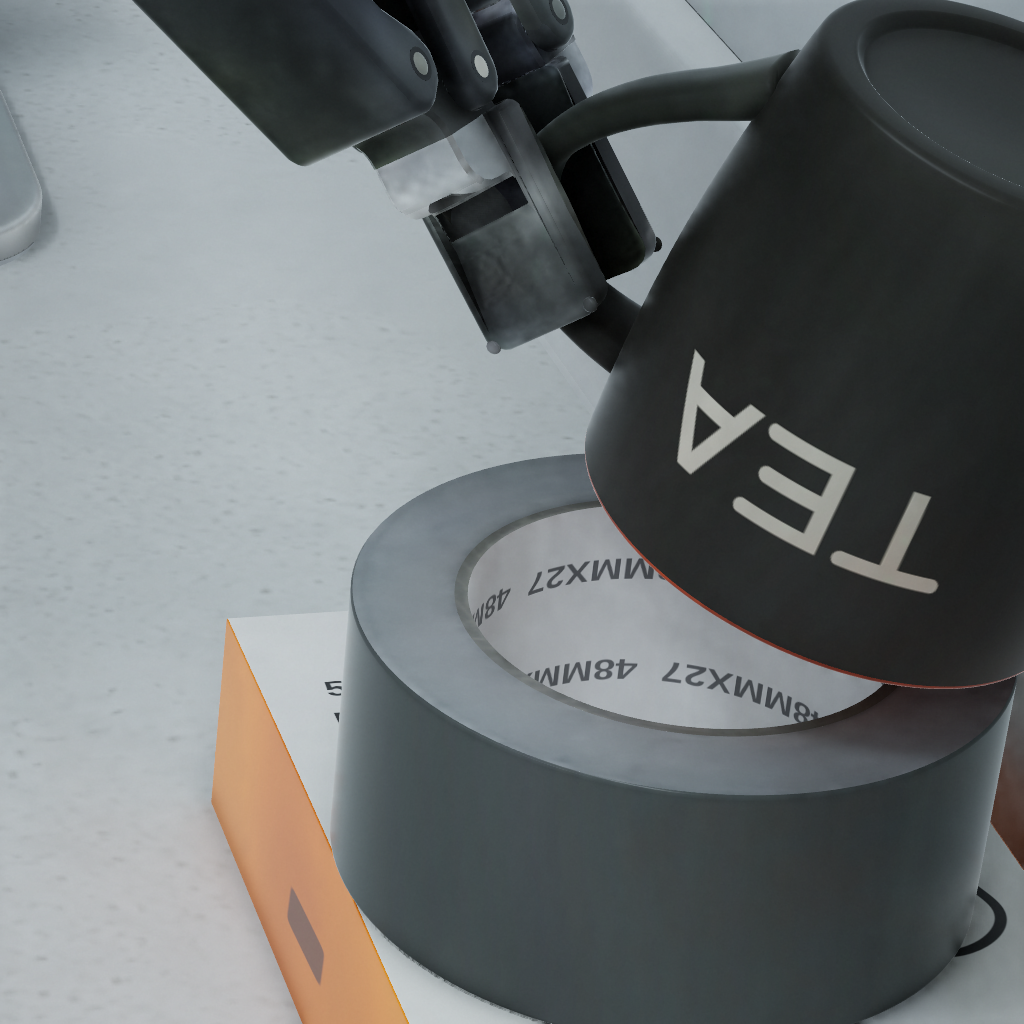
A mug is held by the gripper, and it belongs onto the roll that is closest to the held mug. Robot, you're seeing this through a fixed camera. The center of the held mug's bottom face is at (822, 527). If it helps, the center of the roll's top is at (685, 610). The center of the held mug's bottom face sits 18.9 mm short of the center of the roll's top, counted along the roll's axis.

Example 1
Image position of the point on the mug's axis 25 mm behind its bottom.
(878, 410)
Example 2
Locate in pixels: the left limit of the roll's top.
(352, 559)
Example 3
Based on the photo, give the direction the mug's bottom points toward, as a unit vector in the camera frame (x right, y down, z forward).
[-0.34, 0.79, 0.52]
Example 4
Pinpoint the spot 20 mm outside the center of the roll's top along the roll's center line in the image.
(700, 510)
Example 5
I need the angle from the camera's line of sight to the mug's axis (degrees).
60.5
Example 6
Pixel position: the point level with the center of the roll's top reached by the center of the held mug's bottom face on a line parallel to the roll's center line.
(807, 622)
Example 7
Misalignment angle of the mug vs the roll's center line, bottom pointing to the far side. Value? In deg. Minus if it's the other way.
2.8
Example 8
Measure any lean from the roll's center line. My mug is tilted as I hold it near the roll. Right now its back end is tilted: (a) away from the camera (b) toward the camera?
b
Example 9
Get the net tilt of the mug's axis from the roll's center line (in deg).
14.4
